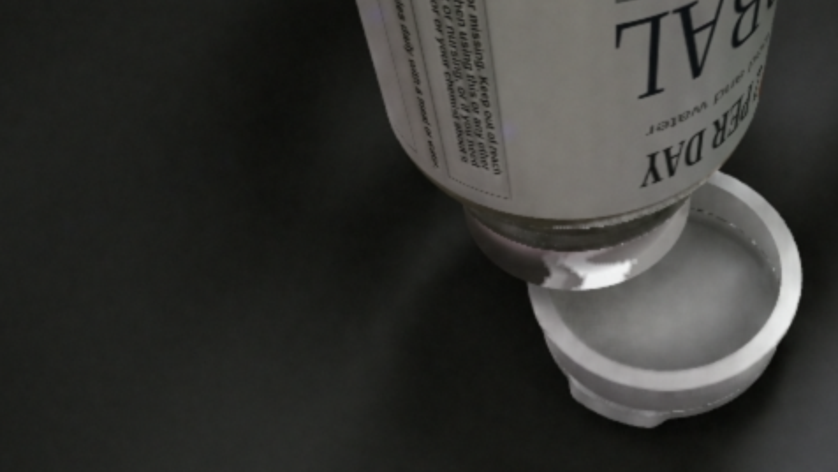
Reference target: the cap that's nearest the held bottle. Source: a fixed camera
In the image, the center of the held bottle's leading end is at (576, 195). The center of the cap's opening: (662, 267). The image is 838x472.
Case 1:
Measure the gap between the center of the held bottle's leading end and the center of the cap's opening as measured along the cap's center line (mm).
2.4 mm
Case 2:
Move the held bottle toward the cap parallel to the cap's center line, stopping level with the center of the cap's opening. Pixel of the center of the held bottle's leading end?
(577, 204)
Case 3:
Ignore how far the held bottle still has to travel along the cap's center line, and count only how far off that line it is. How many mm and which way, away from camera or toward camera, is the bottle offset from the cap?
12.1 mm away from the camera.
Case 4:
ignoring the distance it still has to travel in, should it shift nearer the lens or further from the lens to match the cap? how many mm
nearer the lens, 12.1 mm
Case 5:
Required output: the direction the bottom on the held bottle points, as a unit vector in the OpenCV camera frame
[0.05, 0.52, 0.85]
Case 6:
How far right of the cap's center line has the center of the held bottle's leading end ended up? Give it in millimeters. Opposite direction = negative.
-13.1
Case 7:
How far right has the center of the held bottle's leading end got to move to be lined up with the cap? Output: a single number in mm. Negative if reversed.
13.1
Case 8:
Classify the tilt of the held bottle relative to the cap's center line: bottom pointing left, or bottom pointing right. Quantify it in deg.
left, 1°
